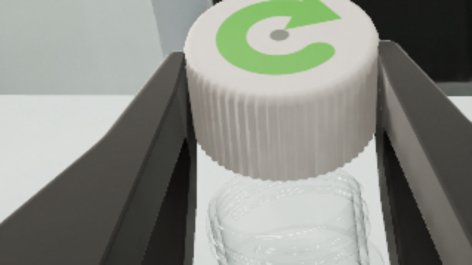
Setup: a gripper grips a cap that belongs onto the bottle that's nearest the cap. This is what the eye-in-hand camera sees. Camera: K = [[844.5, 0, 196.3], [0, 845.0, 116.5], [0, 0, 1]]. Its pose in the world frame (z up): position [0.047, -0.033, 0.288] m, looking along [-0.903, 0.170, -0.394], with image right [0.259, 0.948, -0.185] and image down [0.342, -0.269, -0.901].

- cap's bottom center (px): (283, 116)
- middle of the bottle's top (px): (282, 196)
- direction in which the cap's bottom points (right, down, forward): [0.11, 0.75, 0.65]
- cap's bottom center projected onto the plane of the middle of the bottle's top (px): (296, 195)
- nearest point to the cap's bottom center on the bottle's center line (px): (269, 117)
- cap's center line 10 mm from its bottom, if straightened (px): (275, 61)
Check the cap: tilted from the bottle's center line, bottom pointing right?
no
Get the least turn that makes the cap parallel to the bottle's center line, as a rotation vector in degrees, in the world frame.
[-1, -18, 0]
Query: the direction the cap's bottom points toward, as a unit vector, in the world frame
[-0.30, 0.01, -0.95]
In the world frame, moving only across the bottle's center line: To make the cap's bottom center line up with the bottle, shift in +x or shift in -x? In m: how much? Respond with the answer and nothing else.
-x, 0.0010 m
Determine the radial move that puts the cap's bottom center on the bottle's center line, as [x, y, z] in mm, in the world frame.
[-1.0, -2.2, 0.0]
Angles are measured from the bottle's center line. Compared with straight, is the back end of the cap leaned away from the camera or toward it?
Toward the camera
